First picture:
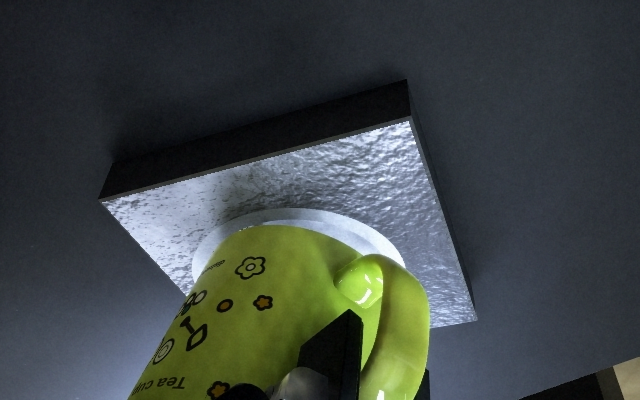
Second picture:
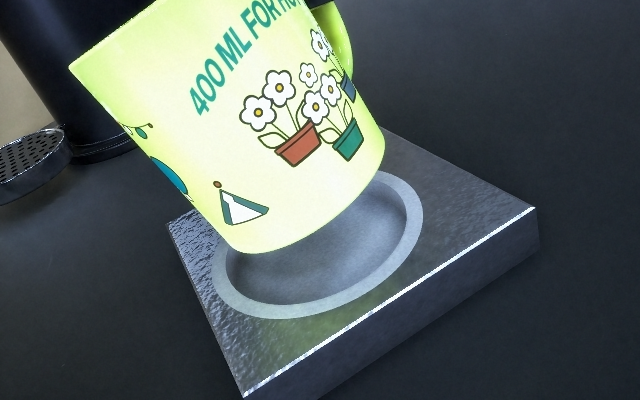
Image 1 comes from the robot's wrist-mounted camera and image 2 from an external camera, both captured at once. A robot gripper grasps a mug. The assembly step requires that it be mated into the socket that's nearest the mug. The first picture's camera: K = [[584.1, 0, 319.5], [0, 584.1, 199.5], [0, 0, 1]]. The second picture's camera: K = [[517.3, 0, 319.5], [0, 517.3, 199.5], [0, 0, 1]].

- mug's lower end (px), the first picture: [301, 295]
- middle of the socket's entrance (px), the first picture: [299, 281]
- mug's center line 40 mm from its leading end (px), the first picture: [271, 375]
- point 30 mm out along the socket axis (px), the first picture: [295, 338]
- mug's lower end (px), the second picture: [303, 186]
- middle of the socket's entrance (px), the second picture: [313, 232]
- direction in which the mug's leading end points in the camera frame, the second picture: [0.53, 0.72, 0.45]
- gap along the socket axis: 16.8 mm
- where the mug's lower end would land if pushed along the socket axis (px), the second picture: [315, 214]
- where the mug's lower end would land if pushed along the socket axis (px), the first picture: [303, 264]
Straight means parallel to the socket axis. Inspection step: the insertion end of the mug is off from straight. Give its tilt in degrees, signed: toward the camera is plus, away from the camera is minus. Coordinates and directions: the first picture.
-3.3°
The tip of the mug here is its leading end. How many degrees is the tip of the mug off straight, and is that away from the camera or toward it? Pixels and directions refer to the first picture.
3.3°, away from the camera
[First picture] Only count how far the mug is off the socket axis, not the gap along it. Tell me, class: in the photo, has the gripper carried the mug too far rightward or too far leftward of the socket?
It has carried it too far rightward.
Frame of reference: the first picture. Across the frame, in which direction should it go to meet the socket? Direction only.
left
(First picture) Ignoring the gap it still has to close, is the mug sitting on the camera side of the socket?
Yes
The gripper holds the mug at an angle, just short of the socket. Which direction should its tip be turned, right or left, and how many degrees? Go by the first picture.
Left, 13.8 degrees
